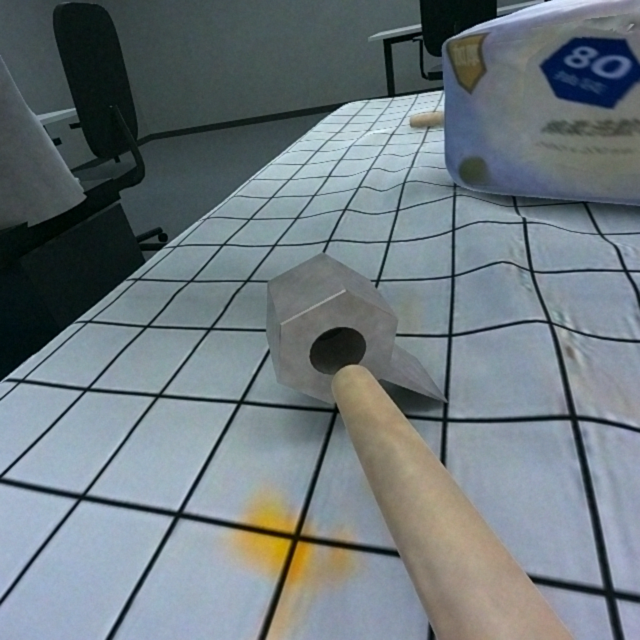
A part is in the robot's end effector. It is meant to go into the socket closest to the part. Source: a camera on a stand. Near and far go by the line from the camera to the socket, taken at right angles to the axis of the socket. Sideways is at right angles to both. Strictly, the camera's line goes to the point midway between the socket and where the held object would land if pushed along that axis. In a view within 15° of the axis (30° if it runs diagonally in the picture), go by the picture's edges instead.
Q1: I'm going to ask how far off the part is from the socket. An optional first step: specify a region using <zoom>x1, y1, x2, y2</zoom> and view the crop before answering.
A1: <zoom>240, 270, 470, 500</zoom>
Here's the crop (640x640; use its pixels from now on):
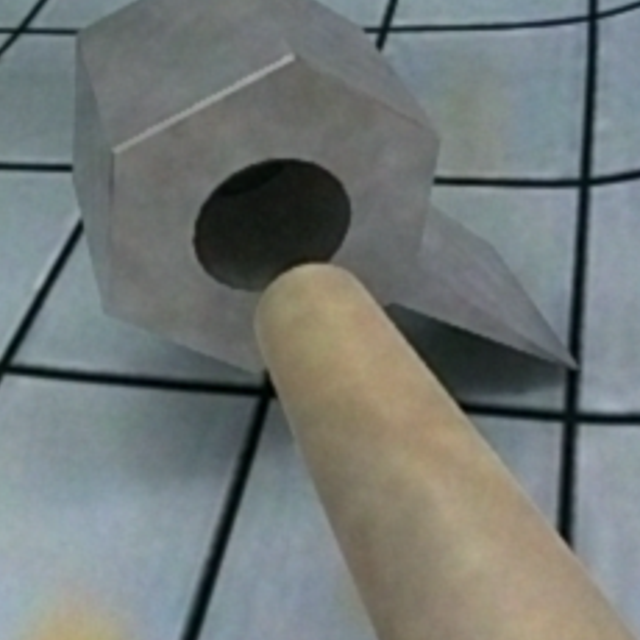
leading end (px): [310, 313]
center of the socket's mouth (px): [273, 228]
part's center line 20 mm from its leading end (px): [365, 414]
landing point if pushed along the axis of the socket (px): [277, 241]
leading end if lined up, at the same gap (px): [306, 299]
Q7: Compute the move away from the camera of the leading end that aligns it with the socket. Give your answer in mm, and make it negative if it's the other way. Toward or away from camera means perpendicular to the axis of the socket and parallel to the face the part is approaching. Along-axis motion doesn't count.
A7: -1.9
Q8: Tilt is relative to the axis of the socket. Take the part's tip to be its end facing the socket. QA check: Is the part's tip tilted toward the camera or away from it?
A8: The tip is tilted 13.5° away from the camera.
